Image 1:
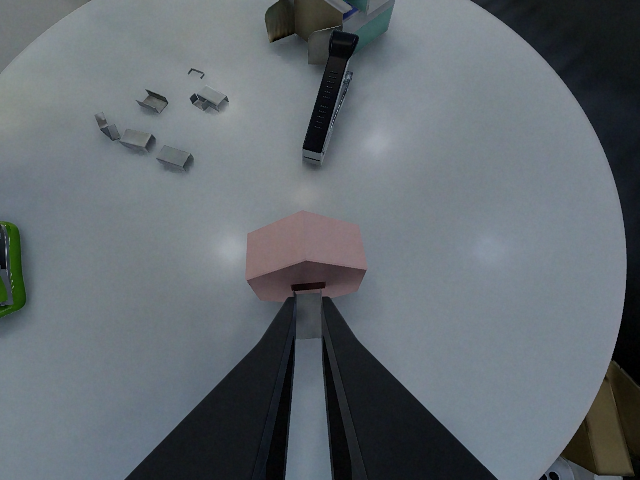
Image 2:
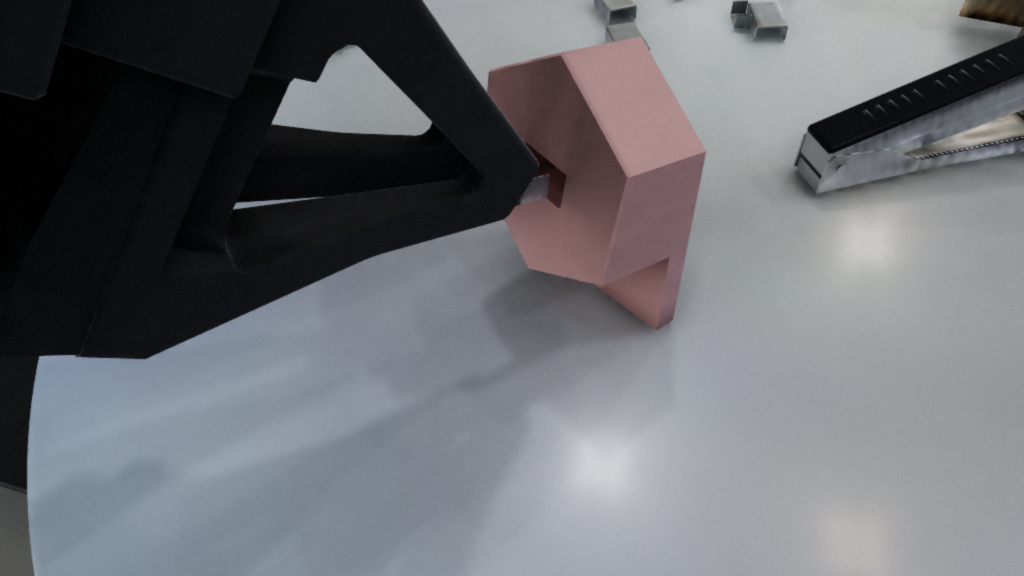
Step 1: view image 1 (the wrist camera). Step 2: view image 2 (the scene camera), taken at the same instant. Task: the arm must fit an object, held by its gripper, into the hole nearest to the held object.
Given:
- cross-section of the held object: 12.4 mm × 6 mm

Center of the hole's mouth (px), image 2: (542, 175)
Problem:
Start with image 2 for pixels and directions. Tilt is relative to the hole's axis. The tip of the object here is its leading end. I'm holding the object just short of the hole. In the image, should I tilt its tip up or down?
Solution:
Up
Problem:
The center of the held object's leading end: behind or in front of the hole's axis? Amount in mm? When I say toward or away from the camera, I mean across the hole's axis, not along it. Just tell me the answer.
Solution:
0 mm
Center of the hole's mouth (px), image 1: (308, 286)
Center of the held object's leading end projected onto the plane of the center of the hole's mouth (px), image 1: (307, 286)
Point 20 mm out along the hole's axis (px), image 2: (467, 198)
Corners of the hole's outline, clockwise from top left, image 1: (290, 284), (325, 281), (325, 288), (291, 291)
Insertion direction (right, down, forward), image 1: [-0.10, -0.87, 0.49]
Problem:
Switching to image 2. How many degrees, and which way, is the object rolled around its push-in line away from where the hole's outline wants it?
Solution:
7° counterclockwise.
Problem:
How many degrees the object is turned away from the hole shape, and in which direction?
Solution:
7° counterclockwise
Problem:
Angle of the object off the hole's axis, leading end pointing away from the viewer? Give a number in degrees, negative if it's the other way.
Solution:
-2
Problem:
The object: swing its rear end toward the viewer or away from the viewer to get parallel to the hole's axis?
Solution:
Toward
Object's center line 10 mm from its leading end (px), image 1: (307, 314)
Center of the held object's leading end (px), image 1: (307, 291)
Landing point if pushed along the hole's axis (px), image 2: (541, 173)
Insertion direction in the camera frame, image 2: [0.82, -0.33, 0.47]
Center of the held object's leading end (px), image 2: (532, 175)
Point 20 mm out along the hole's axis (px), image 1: (312, 333)
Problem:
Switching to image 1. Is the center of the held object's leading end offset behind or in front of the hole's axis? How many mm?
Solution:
0 mm
